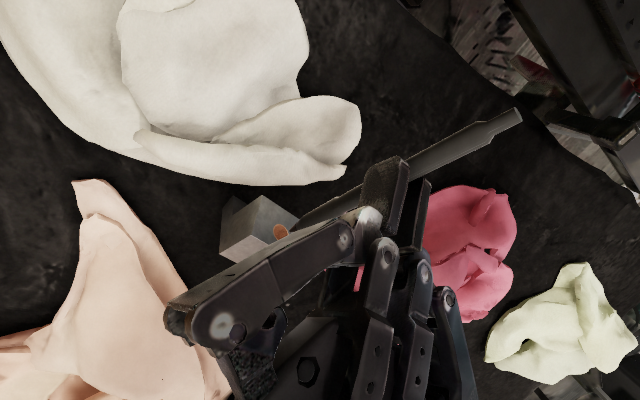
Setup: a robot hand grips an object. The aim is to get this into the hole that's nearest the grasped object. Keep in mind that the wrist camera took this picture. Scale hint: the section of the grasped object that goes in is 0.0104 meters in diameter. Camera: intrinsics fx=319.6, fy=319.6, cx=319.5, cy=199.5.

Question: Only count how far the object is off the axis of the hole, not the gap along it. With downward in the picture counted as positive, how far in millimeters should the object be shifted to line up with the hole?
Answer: -2 mm
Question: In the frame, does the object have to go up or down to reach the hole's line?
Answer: It has to go up in the frame.
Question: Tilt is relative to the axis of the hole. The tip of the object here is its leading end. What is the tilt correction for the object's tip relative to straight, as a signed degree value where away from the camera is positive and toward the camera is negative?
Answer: -7.7°
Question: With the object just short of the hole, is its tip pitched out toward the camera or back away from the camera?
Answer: Back away from the camera
